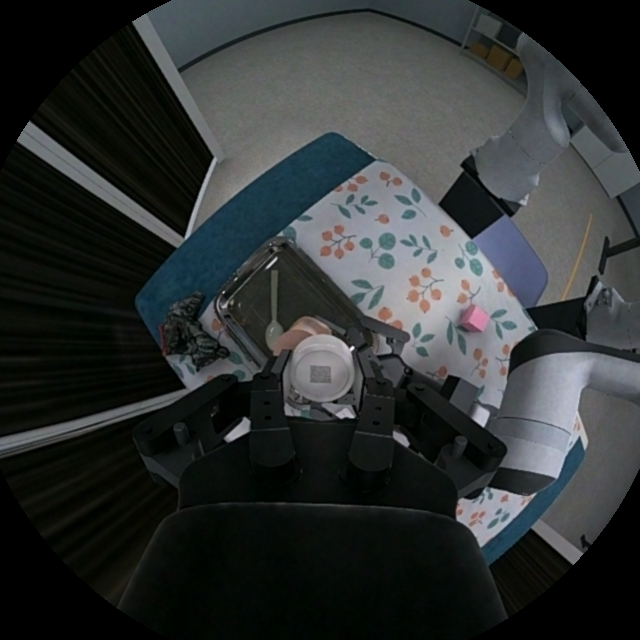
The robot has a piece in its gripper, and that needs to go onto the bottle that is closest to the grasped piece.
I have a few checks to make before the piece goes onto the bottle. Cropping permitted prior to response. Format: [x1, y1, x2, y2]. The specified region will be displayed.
[270, 250, 430, 410]
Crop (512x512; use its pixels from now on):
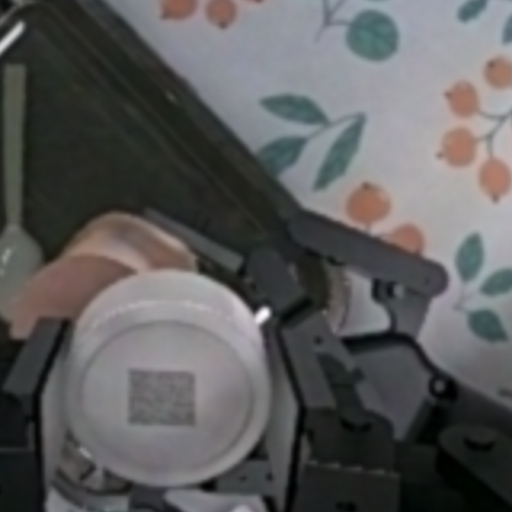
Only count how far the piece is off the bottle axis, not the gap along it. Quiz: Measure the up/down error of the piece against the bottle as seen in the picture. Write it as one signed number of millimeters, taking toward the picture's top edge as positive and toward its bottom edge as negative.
-5 mm
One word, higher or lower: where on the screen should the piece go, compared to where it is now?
higher
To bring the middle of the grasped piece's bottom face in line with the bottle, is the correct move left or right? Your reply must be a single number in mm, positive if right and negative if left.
-19
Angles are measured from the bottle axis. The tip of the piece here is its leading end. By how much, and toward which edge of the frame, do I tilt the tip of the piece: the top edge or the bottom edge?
20° toward the bottom edge
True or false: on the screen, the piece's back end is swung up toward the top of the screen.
False
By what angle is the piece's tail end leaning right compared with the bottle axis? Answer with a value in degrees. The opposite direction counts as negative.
1
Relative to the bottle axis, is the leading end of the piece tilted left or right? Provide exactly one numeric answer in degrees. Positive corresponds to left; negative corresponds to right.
1
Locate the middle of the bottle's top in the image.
(86, 332)
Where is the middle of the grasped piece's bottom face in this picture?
(167, 361)
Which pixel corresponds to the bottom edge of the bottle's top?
(87, 411)
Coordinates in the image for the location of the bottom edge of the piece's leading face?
(167, 444)
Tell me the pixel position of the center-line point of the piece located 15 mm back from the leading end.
(166, 394)
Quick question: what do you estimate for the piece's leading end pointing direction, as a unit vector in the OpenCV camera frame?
[0.02, -0.26, 0.96]
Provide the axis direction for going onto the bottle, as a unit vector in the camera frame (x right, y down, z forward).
[0.04, 0.09, 1.00]
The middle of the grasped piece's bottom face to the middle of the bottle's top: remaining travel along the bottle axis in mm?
Unclear when looking along the axis: roughly 6 to 26 mm. A side view would help.
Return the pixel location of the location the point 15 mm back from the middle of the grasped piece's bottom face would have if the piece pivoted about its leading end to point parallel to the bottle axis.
(165, 368)
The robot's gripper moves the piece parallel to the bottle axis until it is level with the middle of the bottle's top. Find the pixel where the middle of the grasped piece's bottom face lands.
(169, 355)
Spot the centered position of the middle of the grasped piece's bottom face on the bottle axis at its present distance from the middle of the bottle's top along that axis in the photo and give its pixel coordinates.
(76, 336)
